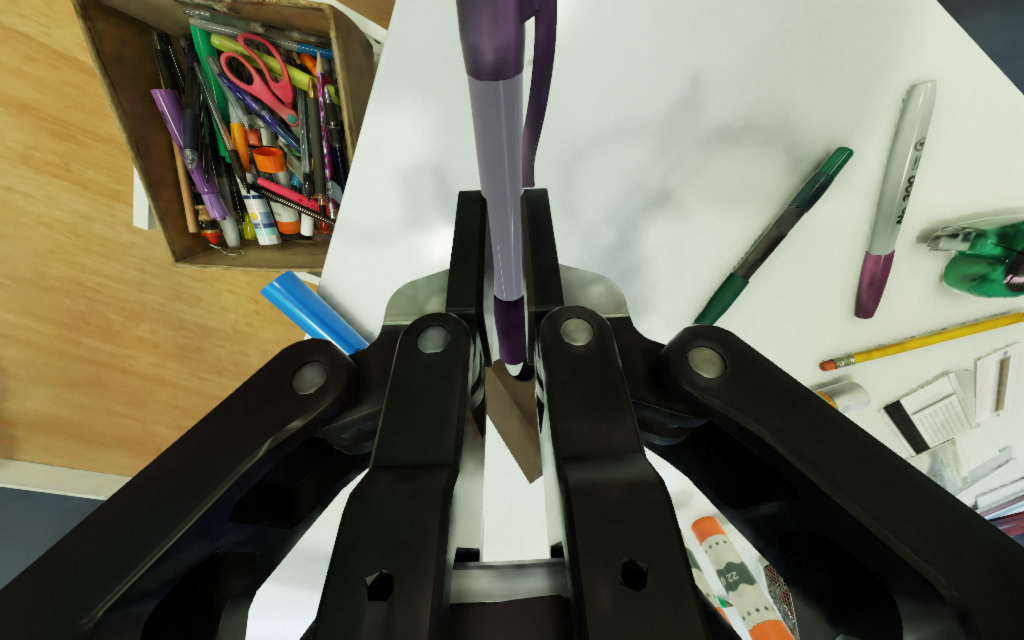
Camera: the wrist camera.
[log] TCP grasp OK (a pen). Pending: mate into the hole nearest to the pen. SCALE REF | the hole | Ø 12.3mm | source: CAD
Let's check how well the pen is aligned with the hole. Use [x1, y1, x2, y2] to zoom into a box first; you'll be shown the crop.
[470, 320, 570, 420]
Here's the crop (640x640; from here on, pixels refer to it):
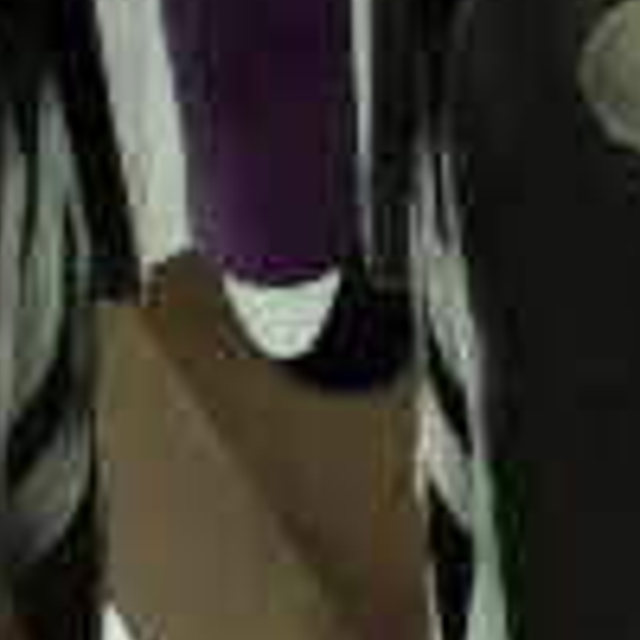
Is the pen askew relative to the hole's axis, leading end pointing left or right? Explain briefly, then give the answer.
Leading end at (285, 331)
30 mm back along its center line: (268, 77)
If it were straight, that would be at (351, 71)
The difference has a component of 77.7 px left
At about 17.14 px/mm, that's 77.7 / 17.14 = 4.5 mm
Its tail end leans asin(4.5 / 30) = 9° that way, so its leading end points right
=> right
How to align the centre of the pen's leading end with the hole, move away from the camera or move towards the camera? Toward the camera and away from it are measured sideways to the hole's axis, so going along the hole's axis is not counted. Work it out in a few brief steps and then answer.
Leading end at (285, 331), hole at (339, 313)
Gap along the axis ≈ 2.8 mm
Pushed straight in, it lands at (280, 351)
Its miss has a component of 52.7 px towards the camera
Scale that way ≈ 12.15 px/mm
Offset = 52.7 / 12.15 = 4.3 mm
=> away
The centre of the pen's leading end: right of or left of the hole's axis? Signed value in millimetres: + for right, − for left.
-3.3
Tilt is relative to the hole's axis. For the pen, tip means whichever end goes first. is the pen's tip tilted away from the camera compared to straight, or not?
yes
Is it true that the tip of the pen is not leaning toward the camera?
Yes
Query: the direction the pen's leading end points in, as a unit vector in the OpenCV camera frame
[0.04, 0.62, 0.79]
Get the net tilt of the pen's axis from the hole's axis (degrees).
9
